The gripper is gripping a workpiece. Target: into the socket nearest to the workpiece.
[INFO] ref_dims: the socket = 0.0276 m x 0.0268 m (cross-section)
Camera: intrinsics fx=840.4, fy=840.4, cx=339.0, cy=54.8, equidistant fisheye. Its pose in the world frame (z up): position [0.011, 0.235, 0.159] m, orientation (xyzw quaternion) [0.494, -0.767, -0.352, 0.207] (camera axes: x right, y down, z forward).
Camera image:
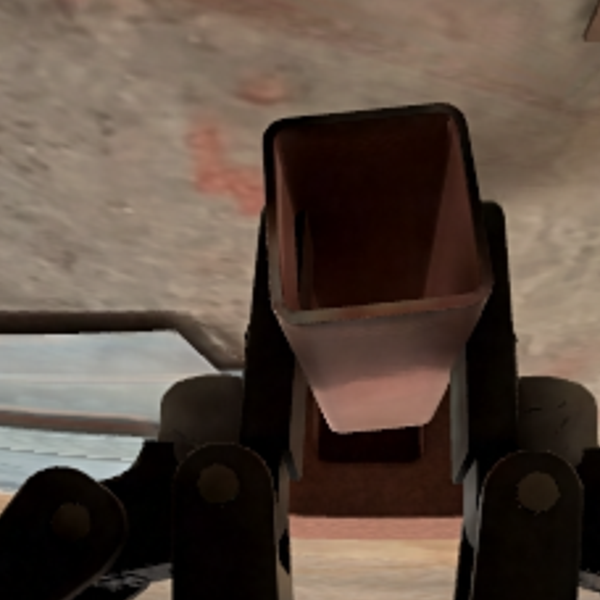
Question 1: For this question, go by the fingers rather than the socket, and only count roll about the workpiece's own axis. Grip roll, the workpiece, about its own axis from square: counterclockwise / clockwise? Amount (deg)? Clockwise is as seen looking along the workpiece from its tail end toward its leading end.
counterclockwise, 7°

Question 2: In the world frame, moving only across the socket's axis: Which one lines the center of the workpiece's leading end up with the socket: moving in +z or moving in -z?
+z

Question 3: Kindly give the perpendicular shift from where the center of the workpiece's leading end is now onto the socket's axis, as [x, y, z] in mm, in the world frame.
[0.9, 2.1, 2.5]

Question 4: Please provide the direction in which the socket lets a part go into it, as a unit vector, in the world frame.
[-0.92, 0.38, 0.00]

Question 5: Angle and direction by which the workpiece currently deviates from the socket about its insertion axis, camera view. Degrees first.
6° counterclockwise

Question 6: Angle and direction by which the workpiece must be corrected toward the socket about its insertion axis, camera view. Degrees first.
6° clockwise

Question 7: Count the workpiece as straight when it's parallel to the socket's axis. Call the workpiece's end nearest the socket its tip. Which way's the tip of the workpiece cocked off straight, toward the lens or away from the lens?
Away

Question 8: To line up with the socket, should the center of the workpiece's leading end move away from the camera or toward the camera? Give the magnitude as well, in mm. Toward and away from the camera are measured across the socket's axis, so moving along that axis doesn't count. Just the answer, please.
toward, 2.3 mm

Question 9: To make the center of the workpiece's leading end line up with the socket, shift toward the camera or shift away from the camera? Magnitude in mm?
toward, 2.3 mm

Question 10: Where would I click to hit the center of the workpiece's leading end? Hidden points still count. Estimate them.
[376, 377]

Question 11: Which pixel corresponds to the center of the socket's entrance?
[368, 409]

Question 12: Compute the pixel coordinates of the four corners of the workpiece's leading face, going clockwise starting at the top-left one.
[320, 330], [422, 320], [435, 423], [328, 434]

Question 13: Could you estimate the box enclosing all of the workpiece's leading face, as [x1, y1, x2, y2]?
[320, 320, 435, 434]

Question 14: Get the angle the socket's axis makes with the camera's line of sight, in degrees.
18°

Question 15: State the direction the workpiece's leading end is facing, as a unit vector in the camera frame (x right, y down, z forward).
[0.04, 0.53, 0.85]

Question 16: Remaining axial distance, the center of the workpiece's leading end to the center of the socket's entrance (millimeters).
17.7 mm

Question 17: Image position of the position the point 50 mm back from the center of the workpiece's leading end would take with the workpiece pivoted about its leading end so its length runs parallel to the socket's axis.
[373, 282]

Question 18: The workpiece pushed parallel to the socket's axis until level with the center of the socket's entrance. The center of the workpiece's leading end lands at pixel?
[377, 400]
